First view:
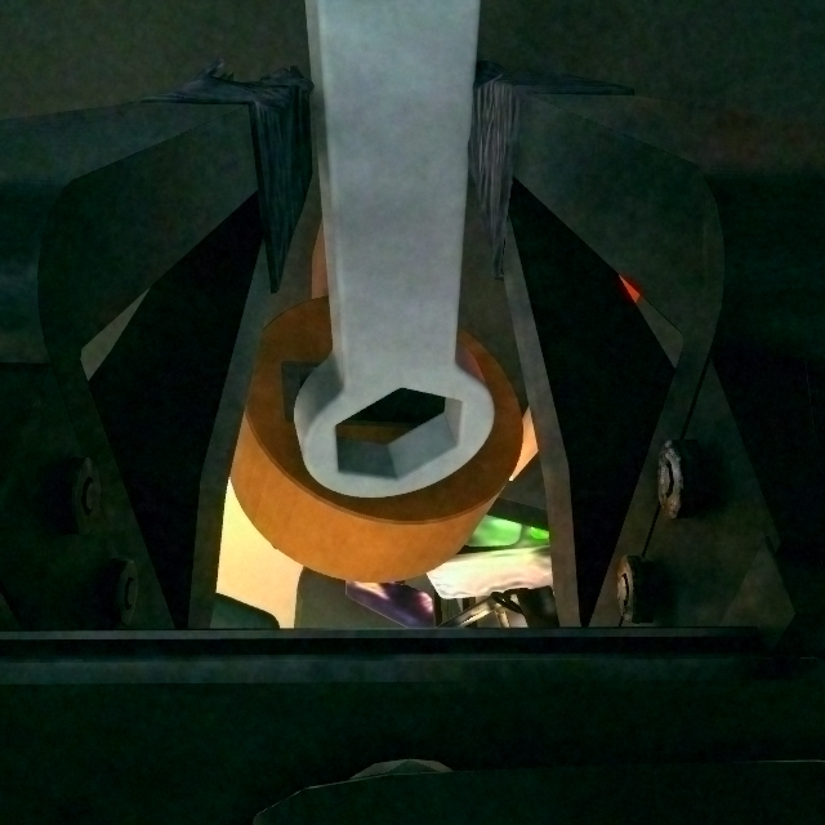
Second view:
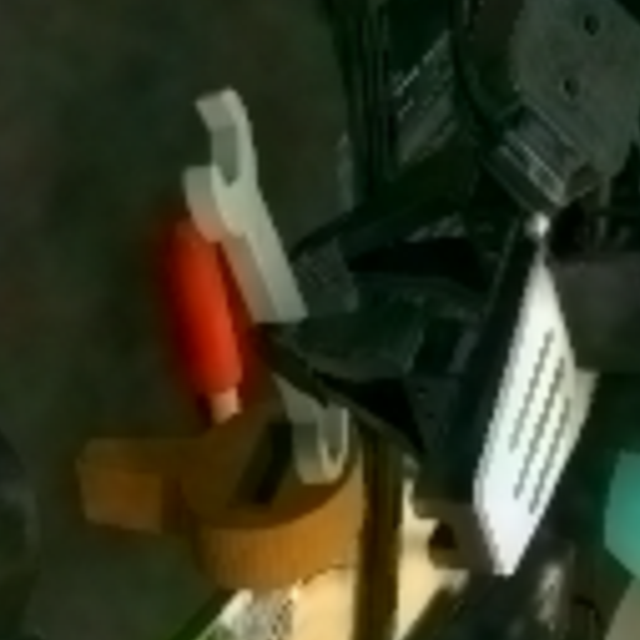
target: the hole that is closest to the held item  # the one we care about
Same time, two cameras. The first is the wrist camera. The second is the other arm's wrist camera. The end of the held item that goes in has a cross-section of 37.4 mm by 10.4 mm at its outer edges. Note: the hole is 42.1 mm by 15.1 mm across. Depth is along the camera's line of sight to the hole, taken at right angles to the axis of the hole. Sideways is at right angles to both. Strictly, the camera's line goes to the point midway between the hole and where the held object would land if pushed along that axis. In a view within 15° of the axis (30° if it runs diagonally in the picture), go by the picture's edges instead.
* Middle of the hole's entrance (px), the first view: (388, 396)
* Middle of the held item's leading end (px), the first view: (395, 475)
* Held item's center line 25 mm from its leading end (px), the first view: (394, 398)
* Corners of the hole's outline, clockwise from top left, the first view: (298, 366), (464, 377), (476, 426), (303, 417)
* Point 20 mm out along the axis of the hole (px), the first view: (411, 340)
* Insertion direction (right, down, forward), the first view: [-0.28, 0.60, 0.75]
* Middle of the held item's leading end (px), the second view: (332, 456)
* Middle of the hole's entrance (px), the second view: (269, 461)
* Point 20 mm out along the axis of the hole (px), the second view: (264, 417)
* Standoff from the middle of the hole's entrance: 7.1 mm
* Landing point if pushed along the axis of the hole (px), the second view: (333, 472)
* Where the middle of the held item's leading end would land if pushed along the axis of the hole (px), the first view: (387, 493)
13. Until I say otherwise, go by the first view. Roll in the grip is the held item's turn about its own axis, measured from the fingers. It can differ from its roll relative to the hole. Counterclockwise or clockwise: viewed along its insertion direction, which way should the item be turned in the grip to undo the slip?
It should be turned clockwise in the grip.
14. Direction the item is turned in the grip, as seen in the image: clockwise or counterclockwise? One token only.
counterclockwise
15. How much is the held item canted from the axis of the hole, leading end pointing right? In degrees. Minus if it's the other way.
15
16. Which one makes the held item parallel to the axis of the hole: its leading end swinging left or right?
Left
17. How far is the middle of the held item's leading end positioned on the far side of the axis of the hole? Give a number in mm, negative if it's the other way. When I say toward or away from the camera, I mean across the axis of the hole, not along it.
-26.0
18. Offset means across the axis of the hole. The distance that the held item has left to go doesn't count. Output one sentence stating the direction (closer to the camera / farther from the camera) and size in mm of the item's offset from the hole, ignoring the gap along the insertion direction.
The item is 26.0 mm closer to the camera.
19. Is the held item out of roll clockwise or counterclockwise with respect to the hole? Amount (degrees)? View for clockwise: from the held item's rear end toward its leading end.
Counterclockwise, 6 degrees
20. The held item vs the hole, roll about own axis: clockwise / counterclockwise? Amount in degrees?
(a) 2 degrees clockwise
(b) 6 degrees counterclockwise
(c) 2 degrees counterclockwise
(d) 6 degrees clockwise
b
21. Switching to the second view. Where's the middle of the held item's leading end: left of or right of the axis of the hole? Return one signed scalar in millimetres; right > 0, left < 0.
23.5
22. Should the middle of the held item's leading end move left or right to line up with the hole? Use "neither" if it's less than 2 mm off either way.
Left
